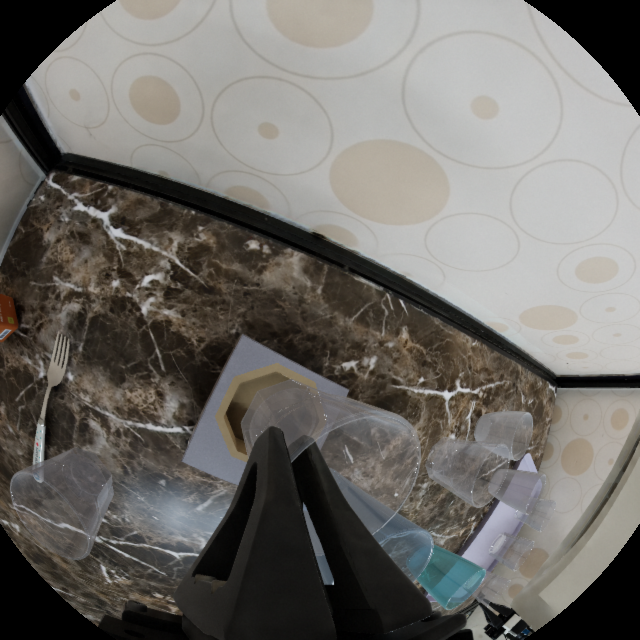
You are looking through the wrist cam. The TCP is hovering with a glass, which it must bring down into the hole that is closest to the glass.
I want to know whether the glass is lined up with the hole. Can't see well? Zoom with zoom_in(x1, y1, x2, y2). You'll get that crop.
zoom_in(130, 290, 370, 530)
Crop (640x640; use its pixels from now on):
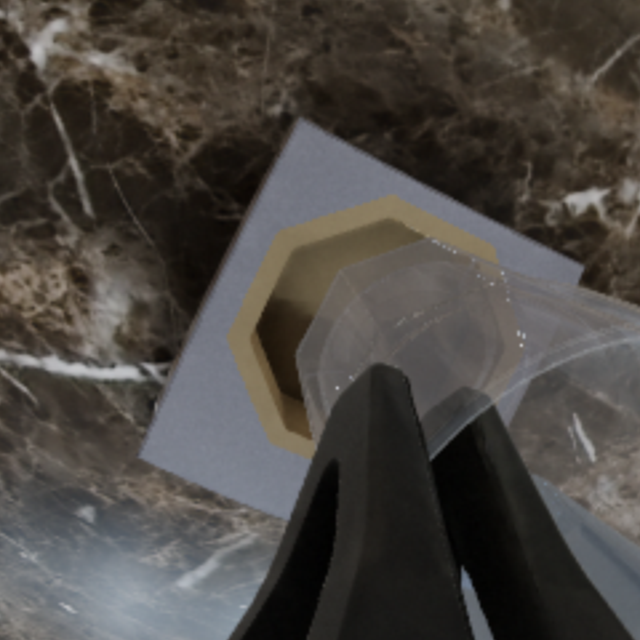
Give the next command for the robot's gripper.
Tilt the glass's rear end 5.7° to the left and 8.3° toward the top of the picture, pivoting on its leading end. Shift the glass 8 mm to the left. Then slide it straight in.
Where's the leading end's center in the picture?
(416, 352)
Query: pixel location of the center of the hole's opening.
(381, 346)
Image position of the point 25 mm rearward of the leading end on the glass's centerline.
(450, 391)
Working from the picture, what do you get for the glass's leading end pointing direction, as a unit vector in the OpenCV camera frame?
[-0.44, -0.04, 0.90]
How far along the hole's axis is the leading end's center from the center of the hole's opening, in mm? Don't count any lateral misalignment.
7 mm
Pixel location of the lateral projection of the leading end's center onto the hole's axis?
(386, 352)
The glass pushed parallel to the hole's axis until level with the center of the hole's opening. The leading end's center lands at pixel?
(410, 346)
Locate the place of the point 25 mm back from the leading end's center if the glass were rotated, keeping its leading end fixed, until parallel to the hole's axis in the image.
(440, 379)
